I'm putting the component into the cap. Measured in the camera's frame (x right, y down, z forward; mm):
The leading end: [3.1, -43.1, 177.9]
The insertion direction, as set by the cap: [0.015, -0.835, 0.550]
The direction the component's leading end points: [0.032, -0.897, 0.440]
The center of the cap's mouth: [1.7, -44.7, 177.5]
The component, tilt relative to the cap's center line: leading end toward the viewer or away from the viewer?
toward

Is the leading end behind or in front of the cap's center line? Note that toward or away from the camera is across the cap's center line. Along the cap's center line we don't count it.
behind

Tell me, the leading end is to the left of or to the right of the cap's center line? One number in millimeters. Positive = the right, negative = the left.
1

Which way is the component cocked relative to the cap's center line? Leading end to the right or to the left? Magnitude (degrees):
right, 1°
